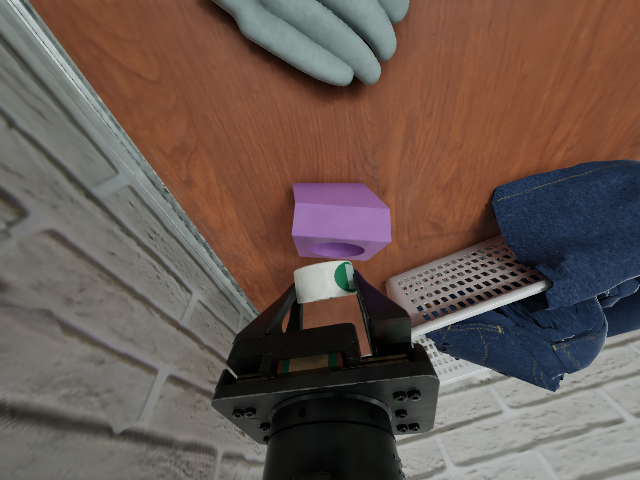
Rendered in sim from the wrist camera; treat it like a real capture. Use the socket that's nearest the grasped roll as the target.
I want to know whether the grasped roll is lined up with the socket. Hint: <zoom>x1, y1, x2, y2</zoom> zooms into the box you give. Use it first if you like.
<zoom>240, 210, 380, 350</zoom>
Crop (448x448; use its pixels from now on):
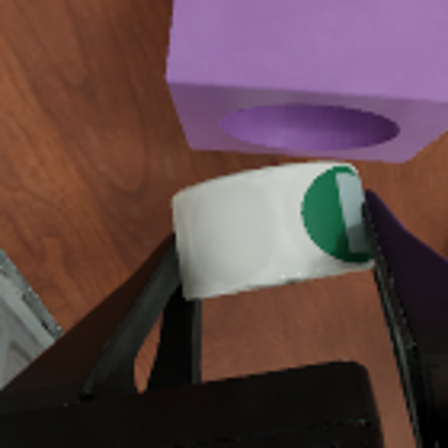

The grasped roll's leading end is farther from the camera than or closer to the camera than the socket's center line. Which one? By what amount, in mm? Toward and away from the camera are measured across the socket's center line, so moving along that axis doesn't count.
Hard to tell from this view: probably between 17.0 mm closer and 0.0 mm. I'd look again from closer, or from another side.

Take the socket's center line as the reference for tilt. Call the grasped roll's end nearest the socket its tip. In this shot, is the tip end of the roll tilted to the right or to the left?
It's tilted to the left.

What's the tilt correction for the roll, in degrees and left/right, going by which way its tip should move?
13° right

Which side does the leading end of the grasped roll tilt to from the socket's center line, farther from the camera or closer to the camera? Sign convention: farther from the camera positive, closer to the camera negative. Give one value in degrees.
-1
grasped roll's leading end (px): (263, 183)
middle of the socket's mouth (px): (308, 130)
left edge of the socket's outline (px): (218, 125)
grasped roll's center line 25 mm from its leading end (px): (279, 272)
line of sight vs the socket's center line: 75°
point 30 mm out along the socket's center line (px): (304, 229)
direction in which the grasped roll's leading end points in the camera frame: [-0.16, -0.94, 0.29]
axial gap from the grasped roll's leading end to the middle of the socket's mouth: 18.5 mm
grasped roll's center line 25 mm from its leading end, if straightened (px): (258, 273)
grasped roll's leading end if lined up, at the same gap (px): (305, 190)
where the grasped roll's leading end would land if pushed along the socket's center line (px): (267, 121)
